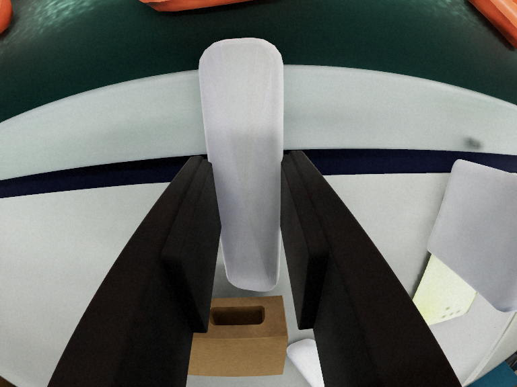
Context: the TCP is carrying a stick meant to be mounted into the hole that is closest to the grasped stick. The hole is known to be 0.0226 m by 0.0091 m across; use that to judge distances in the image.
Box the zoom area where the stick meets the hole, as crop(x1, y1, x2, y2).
crop(110, 107, 390, 387)
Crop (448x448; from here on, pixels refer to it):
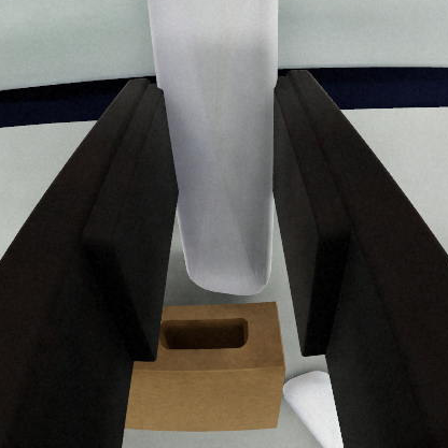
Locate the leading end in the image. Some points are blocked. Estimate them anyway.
(229, 286)
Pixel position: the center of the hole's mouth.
(203, 334)
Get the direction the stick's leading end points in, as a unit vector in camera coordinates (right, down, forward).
[0.03, 0.85, 0.53]
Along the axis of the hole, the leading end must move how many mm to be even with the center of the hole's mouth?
7 mm
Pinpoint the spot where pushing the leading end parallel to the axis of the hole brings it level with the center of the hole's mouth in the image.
(230, 301)
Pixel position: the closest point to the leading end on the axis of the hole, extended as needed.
(200, 320)
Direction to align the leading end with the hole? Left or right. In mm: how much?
8 mm left
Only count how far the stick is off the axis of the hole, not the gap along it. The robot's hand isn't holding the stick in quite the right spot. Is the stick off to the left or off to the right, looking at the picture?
It's off to the right.
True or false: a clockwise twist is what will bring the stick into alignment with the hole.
False
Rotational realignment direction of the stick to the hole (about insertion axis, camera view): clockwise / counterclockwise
counterclockwise
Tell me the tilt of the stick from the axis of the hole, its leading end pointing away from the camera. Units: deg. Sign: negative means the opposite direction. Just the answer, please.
1
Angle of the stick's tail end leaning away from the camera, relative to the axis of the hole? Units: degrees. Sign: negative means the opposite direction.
-1
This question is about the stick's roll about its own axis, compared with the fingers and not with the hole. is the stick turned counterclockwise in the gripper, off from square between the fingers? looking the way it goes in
no
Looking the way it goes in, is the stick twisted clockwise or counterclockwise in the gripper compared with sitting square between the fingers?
It's twisted clockwise in the gripper.
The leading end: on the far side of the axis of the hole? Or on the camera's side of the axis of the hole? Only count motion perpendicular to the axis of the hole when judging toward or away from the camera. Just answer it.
far side
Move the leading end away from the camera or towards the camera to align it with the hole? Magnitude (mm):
9 mm towards
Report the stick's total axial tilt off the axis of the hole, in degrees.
1
